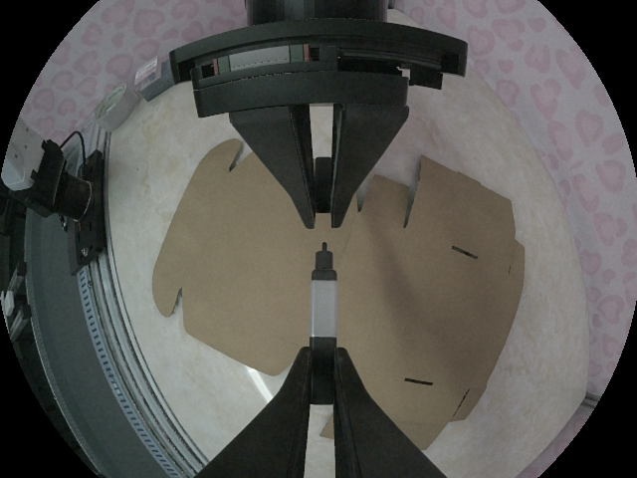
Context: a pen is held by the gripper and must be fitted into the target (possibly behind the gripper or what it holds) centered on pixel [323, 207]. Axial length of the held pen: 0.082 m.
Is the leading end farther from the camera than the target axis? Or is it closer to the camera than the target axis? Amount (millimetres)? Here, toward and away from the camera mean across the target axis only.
Closer, 6.9 mm
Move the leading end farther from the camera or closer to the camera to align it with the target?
Farther
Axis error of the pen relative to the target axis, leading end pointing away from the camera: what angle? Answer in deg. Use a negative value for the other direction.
-1
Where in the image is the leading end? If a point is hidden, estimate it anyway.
(324, 242)
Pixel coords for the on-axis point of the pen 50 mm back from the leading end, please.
(323, 337)
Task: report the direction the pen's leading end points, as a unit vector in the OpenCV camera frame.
[0.02, -0.90, 0.44]
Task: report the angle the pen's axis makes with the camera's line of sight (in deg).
65°
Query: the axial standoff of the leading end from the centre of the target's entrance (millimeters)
27.6 mm
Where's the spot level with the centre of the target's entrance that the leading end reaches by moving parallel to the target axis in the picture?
(324, 201)
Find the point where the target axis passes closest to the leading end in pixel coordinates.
(323, 247)
